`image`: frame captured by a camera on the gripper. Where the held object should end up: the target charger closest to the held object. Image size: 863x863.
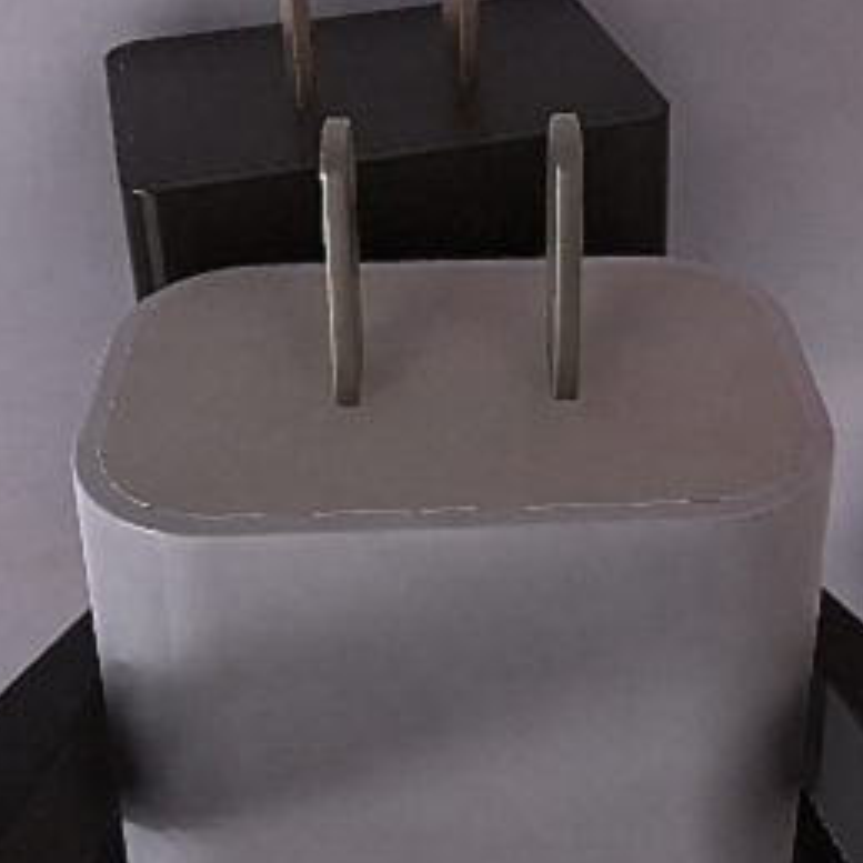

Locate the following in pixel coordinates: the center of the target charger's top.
(429, 450)

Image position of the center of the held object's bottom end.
(455, 508)

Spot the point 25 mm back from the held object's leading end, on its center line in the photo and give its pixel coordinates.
(464, 778)

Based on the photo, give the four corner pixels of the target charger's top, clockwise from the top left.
(133, 190), (677, 119), (657, 650), (207, 746)

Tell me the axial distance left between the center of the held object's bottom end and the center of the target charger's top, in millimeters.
8 mm

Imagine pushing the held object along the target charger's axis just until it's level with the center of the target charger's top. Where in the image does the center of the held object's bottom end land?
(433, 447)

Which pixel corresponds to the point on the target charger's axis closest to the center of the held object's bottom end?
(451, 511)

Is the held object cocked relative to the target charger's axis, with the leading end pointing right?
yes

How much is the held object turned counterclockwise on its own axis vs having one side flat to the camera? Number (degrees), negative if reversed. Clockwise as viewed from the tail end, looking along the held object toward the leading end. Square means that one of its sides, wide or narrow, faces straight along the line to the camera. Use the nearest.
-1

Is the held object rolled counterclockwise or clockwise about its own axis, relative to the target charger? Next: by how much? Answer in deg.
clockwise, 1°

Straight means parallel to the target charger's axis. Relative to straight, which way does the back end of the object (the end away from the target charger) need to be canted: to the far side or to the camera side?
Far side

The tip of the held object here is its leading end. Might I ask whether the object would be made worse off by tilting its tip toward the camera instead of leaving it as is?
No
